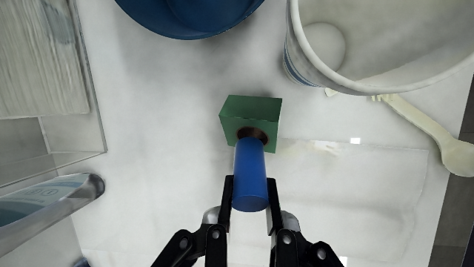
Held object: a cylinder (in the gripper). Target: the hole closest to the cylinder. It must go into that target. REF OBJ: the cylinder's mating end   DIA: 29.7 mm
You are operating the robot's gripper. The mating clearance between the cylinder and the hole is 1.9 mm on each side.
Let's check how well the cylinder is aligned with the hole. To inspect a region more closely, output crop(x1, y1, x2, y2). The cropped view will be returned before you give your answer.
crop(170, 80, 310, 220)
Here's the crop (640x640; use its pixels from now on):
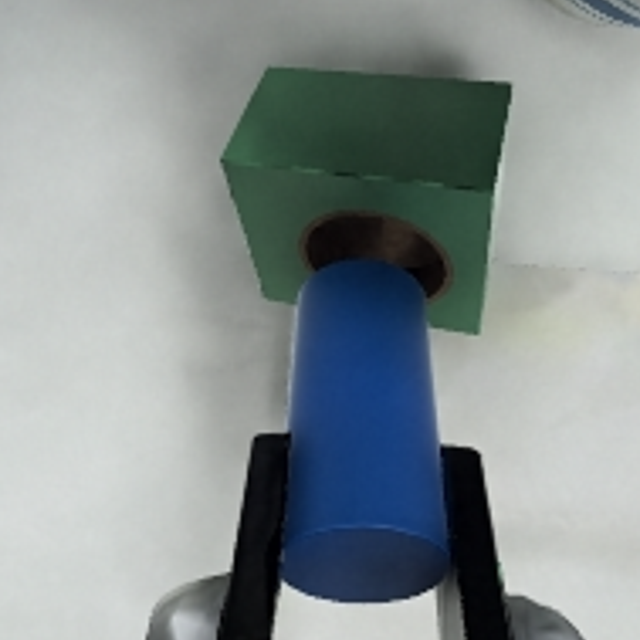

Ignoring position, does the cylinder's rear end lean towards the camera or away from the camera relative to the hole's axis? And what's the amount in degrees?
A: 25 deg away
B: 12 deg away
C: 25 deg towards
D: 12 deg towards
D

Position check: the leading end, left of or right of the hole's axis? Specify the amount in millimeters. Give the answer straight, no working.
Left, 0.2 mm

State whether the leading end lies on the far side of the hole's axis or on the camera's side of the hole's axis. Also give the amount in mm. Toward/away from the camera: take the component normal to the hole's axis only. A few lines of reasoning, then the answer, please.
Leading end at (360, 304), hole at (374, 263)
Gap along the axis ≈ 9.7 mm
Pushed straight in, it lands at (370, 271)
Its miss has a component of 9.1 px away from the camera
Scale that way ≈ 2.47 px/mm
Offset = 9.1 / 2.47 = 3.7 mm
Answer: Far side, 3.7 mm

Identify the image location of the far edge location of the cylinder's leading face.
(351, 346)

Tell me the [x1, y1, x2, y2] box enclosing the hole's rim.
[306, 215, 445, 305]

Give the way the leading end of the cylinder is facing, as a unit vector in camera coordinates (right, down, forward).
[0.05, -0.66, 0.75]

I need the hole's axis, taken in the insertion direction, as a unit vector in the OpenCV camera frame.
[0.28, -0.76, 0.59]
